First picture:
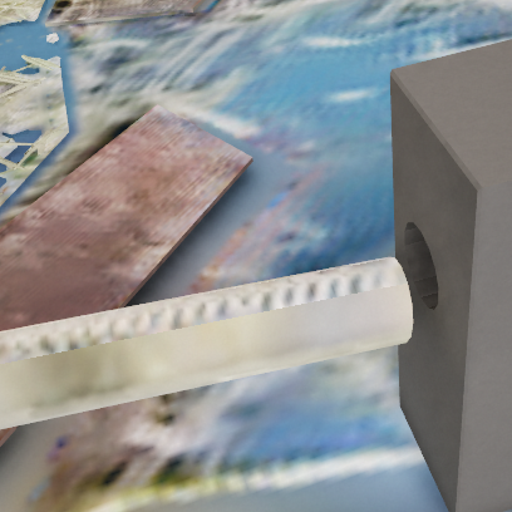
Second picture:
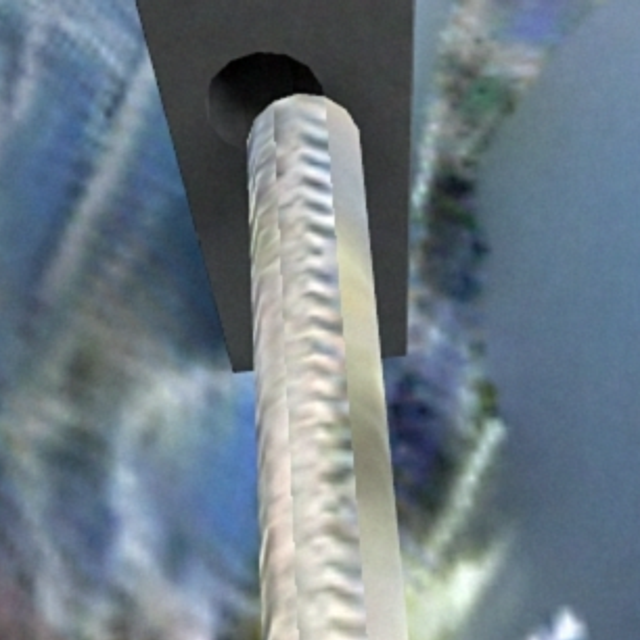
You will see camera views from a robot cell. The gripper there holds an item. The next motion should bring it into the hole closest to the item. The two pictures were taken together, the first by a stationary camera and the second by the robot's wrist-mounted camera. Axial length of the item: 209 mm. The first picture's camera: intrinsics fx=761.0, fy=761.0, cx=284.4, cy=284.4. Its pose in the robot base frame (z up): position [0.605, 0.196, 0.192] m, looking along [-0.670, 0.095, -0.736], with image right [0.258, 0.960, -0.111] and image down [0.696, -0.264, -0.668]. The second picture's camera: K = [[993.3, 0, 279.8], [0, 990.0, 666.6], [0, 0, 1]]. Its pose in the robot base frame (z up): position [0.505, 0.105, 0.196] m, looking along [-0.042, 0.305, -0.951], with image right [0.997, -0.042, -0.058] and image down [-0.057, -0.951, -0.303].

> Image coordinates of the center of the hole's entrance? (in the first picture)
(420, 265)
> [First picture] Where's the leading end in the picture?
(398, 299)
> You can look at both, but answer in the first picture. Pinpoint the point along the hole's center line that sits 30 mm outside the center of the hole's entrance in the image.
(284, 303)
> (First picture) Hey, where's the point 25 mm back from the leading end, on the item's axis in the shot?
(282, 322)
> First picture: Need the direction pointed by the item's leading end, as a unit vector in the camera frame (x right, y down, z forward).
[0.97, -0.19, 0.18]
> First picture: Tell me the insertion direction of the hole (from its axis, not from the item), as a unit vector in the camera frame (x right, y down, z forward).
[0.96, -0.26, 0.10]
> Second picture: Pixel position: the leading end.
(303, 146)
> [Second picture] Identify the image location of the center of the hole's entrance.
(264, 105)
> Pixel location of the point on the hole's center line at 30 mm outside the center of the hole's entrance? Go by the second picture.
(272, 259)
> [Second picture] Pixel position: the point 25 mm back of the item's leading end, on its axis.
(310, 262)
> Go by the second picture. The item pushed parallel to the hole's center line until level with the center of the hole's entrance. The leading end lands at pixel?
(301, 111)
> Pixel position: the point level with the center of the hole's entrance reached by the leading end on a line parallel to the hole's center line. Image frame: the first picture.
(431, 290)
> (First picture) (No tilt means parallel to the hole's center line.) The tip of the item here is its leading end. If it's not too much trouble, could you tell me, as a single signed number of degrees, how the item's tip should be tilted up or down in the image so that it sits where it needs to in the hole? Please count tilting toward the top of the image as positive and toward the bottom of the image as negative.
+4°
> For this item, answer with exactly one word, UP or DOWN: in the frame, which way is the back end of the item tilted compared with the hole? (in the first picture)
UP
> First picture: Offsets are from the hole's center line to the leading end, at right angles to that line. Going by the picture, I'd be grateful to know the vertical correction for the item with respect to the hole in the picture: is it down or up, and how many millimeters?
Up, 5 mm
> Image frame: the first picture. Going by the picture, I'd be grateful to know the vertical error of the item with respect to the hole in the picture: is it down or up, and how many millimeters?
Down, 5 mm
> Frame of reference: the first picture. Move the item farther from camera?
Yes
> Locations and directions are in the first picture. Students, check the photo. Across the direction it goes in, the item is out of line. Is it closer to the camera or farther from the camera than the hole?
Closer
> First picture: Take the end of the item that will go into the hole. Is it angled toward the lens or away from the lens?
Away from the lens
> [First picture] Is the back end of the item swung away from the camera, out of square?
No
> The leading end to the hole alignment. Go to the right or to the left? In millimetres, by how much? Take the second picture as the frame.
6 mm left
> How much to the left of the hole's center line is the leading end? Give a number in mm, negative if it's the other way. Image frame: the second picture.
-6
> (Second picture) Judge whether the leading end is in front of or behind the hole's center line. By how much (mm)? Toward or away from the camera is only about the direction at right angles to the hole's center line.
2 mm behind
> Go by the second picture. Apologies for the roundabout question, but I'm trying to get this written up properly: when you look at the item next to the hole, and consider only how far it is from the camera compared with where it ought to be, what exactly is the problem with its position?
It's too far from the camera
